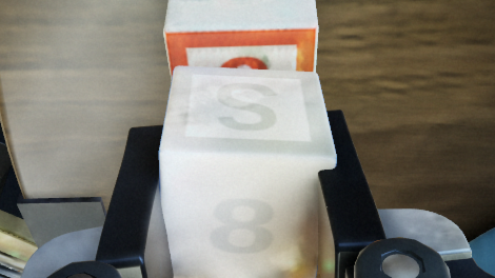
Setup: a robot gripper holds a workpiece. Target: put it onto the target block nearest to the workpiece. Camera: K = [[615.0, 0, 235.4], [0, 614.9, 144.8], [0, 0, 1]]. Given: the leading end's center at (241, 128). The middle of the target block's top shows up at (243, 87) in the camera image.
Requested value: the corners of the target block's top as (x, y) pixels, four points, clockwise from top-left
(161, 31), (320, 25), (312, 135), (179, 139)

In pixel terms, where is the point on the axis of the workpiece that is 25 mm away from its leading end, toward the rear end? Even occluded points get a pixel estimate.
(243, 203)

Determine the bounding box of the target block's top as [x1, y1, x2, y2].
[161, 25, 320, 139]

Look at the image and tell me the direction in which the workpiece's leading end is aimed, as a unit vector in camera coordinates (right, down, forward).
[0.00, -0.55, 0.84]

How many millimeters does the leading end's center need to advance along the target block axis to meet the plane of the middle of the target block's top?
4.4 mm

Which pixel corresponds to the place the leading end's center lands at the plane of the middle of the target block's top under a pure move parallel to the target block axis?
(241, 114)

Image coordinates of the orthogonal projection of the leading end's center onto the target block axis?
(243, 102)

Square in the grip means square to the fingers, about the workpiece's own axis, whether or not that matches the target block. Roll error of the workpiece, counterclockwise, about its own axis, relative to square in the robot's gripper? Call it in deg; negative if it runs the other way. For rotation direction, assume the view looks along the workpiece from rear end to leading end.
-8

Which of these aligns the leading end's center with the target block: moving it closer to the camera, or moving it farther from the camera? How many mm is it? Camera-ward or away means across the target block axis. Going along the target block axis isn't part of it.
Closer, 7.6 mm

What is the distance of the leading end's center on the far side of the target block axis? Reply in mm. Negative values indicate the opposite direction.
7.6

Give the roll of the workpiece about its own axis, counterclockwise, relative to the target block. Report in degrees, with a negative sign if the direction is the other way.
-6

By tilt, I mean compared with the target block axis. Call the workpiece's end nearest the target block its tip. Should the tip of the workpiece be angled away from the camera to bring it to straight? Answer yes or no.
no

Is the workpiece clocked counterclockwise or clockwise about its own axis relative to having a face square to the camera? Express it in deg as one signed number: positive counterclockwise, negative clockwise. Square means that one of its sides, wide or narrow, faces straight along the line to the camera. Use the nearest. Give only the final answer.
-5

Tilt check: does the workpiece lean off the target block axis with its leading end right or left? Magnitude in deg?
0°
